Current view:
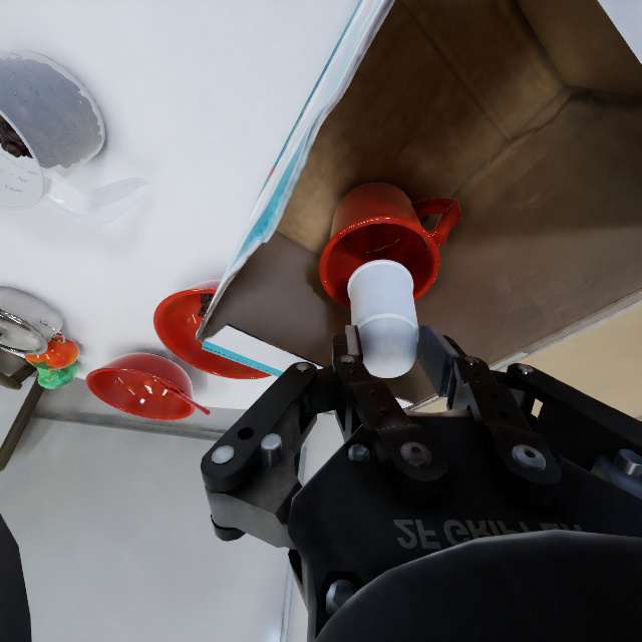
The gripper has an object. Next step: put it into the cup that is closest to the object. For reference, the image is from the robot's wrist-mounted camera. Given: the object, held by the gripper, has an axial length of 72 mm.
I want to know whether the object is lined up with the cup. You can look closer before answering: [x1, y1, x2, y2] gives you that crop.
[250, 200, 560, 510]
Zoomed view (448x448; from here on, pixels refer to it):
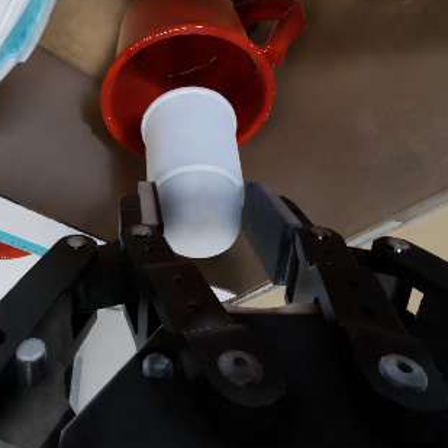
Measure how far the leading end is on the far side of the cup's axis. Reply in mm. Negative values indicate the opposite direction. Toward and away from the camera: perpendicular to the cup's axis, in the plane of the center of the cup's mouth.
-3.2
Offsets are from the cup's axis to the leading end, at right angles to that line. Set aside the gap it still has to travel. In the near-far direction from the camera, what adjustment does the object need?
Move it farther from the camera.
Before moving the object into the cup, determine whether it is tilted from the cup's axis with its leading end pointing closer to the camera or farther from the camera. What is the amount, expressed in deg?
Farther, 5 deg
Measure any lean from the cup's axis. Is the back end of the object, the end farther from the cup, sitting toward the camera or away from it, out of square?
Toward the camera
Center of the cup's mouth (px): (185, 105)
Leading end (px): (187, 125)
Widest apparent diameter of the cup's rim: 160 px
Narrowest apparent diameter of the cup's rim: 125 px
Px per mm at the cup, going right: 1.9
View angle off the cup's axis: 38 deg
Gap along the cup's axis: 20.1 mm
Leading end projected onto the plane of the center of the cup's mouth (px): (185, 100)
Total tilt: 5 deg
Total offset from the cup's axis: 3.2 mm
